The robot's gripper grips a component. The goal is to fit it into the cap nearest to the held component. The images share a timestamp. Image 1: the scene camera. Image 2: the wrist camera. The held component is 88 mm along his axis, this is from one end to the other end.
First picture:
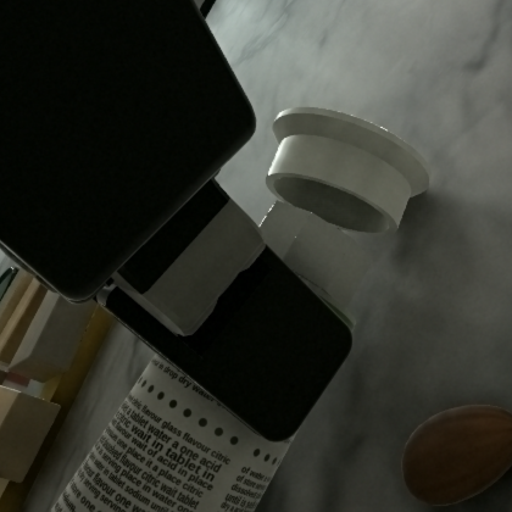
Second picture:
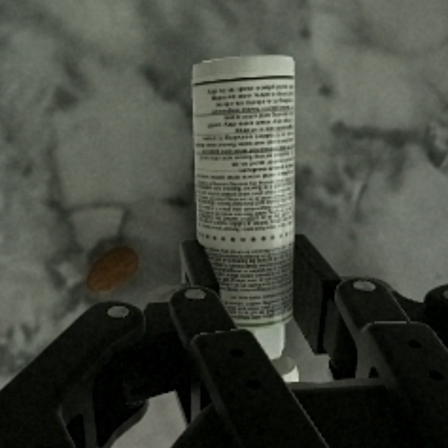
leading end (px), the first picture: [320, 234]
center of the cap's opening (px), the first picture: [331, 206]
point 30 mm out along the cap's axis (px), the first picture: [273, 350]
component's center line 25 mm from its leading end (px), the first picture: [251, 347]
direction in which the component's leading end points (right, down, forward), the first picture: [0.47, -0.79, 0.38]
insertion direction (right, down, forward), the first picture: [0.32, -0.87, 0.37]
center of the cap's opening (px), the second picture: [250, 366]
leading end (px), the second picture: [246, 347]
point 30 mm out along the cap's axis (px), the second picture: [238, 274]
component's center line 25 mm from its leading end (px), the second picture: [245, 272]
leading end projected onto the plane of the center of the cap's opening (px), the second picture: [249, 366]
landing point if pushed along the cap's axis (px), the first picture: [331, 206]

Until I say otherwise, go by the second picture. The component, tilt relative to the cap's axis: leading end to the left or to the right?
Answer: left

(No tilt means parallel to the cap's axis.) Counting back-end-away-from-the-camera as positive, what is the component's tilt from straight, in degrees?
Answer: -8 degrees

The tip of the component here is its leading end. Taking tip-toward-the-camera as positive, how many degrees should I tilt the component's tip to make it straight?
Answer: 8 degrees

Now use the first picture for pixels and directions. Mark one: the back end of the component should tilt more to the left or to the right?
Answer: right

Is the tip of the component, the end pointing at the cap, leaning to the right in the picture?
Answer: Yes
